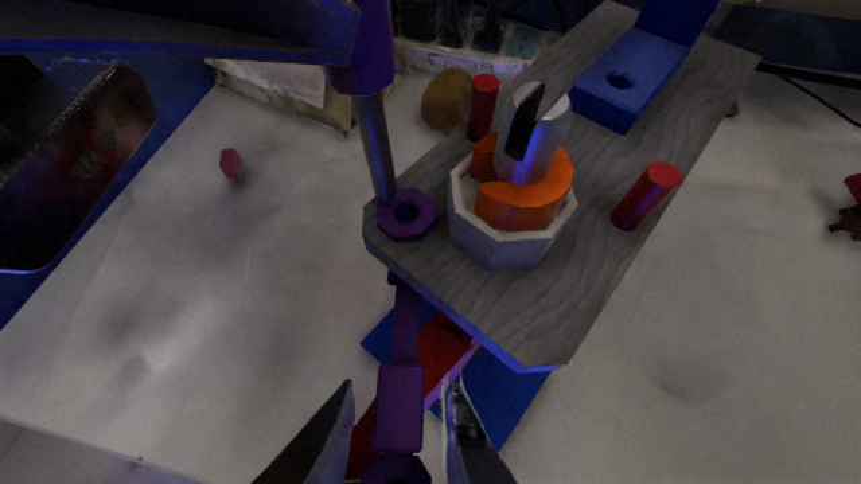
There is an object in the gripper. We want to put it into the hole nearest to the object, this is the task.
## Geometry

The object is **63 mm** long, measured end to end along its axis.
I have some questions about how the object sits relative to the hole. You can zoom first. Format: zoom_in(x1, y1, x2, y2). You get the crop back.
zoom_in(330, 110, 470, 250)
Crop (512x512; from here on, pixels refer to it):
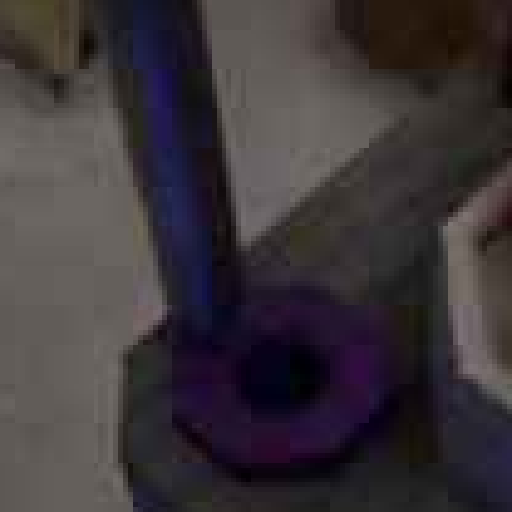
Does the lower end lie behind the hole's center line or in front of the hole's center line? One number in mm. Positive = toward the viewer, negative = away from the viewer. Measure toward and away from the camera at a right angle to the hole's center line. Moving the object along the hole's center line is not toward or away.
-5.0
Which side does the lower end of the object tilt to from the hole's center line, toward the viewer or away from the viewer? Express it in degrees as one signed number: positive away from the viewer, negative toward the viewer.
-1
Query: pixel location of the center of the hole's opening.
(279, 367)
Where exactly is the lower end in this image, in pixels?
(210, 319)
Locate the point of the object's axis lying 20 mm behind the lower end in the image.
(175, 149)
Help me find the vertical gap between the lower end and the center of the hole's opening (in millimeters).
1.2
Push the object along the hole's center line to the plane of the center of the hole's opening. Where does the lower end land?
(212, 328)
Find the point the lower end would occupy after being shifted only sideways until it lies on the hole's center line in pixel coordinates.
(278, 359)
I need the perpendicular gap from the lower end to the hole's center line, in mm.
7.3
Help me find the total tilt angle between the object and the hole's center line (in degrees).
1
